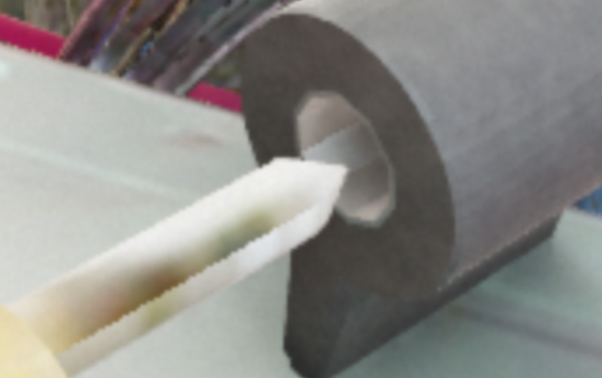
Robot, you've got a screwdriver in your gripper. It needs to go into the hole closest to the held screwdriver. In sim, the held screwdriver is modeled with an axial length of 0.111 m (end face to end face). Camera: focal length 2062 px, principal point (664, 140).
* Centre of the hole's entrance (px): (343, 159)
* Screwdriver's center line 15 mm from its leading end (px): (184, 261)
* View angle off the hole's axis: 58 deg
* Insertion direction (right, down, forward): [0.65, -0.41, 0.64]
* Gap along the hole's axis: 0.19 cm
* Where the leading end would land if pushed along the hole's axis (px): (369, 155)
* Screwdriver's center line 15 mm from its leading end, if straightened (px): (170, 267)
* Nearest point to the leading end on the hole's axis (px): (322, 170)
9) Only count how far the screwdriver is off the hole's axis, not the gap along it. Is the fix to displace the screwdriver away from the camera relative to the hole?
Yes
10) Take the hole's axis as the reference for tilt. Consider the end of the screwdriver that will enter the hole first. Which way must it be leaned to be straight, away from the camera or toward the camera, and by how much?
Toward the camera, 7°
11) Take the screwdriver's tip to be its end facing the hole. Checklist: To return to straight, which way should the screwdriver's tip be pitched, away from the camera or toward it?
The tip should be pitched 7° toward the camera.
